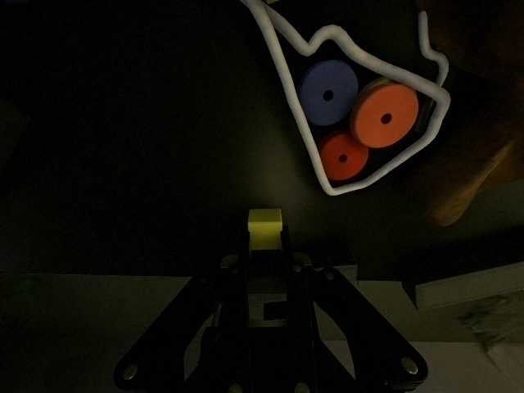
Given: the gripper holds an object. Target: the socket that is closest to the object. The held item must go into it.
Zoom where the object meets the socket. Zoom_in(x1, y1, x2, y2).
zoom_in(190, 190, 290, 290)
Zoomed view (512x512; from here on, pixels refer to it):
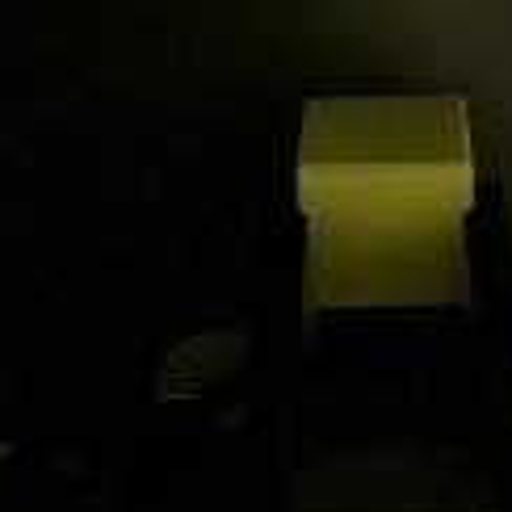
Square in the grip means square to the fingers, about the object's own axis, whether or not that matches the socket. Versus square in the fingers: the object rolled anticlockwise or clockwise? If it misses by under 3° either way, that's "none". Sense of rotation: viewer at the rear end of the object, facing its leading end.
none
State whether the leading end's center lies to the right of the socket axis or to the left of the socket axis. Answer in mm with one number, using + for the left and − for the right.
-3
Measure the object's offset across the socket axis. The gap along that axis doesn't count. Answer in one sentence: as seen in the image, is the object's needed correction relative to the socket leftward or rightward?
Its needed correction is leftward.
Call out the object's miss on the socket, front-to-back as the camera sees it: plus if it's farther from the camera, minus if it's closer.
+8 mm
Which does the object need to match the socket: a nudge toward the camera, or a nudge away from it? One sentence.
It needs a nudge toward the camera.
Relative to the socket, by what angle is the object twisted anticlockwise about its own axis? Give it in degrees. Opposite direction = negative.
0
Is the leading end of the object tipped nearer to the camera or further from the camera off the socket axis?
nearer
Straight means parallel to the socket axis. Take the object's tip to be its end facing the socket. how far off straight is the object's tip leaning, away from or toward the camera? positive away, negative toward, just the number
-6°
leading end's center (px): (389, 265)
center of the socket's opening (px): (377, 329)
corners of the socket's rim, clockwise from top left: (300, 280), (456, 277), (465, 383), (289, 386)
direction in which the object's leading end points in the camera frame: [0.04, 0.89, 0.44]
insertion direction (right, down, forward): [0.04, 0.85, 0.53]
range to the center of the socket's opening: 17.9 cm
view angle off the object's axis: 51°
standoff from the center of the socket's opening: 7 mm
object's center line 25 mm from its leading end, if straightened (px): (384, 152)
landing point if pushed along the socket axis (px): (390, 293)
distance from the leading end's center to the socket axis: 8 mm
